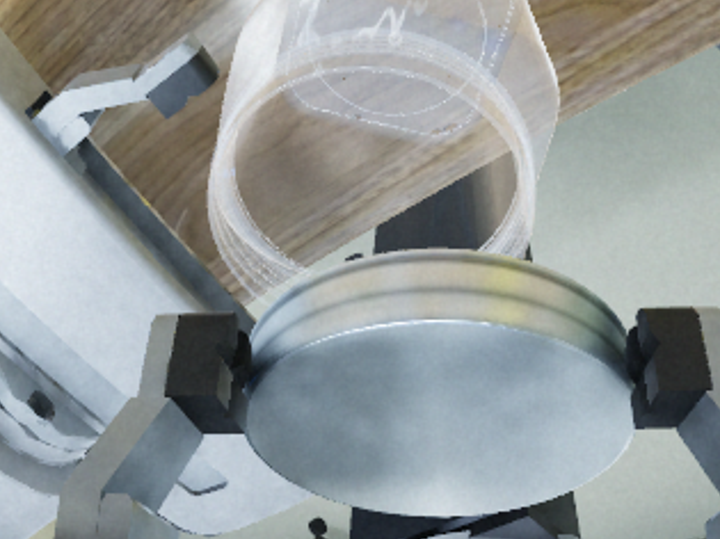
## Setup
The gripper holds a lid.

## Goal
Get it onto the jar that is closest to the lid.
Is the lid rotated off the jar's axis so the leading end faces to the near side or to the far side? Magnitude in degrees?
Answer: near side, 10°

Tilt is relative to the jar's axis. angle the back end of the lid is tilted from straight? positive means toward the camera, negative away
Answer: -10°

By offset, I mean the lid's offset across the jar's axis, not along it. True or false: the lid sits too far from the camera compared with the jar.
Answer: True
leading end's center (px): [439, 382]
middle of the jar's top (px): [369, 220]
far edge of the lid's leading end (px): [429, 467]
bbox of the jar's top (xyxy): [207, 65, 534, 341]
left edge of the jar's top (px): [206, 216]
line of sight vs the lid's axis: 57°
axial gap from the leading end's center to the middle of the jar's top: 30.0 mm
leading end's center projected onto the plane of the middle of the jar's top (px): [437, 293]
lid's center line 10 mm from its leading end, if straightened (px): [440, 417]
